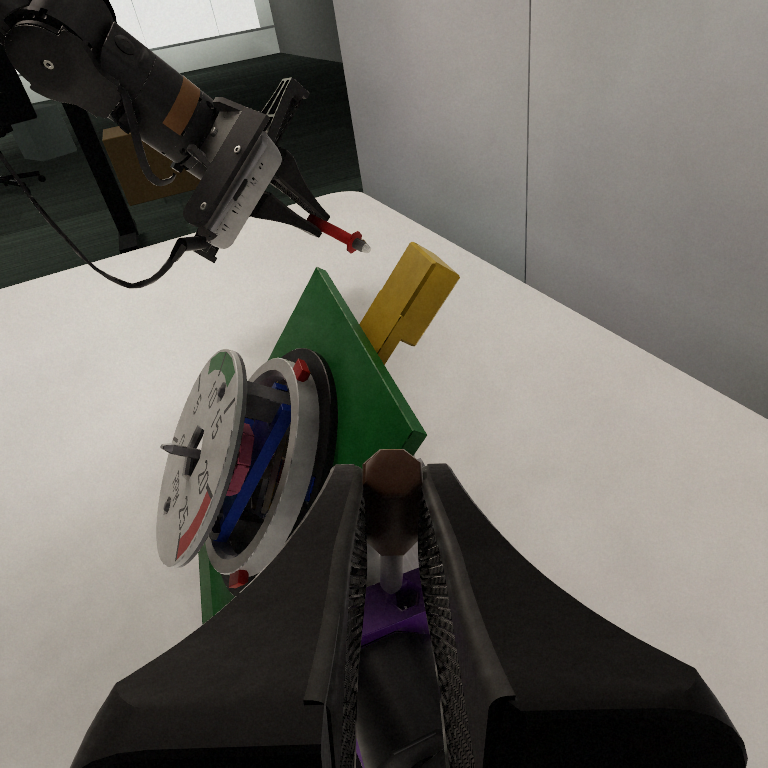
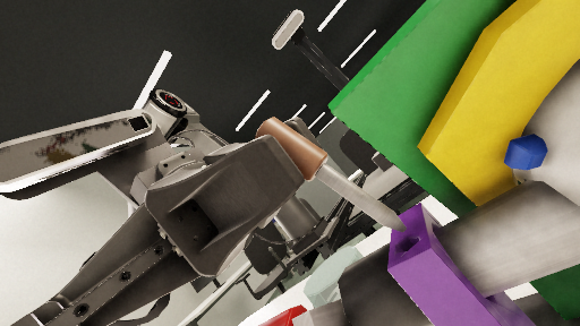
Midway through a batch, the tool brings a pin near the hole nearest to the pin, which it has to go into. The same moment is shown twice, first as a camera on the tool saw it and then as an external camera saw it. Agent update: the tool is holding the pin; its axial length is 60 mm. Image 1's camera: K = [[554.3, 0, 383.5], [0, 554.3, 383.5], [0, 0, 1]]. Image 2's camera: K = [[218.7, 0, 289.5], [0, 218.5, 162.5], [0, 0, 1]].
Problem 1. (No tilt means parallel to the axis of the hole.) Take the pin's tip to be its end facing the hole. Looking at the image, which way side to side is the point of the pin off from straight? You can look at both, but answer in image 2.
Right
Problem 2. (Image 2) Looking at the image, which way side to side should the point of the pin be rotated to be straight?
Left
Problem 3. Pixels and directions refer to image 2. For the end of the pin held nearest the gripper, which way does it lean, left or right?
left
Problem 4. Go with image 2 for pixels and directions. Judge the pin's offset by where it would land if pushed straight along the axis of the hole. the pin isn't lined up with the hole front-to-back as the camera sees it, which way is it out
back, away from the camera
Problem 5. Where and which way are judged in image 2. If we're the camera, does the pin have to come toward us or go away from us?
toward us
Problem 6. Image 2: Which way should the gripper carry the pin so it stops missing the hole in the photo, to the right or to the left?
It should carry it to the left.
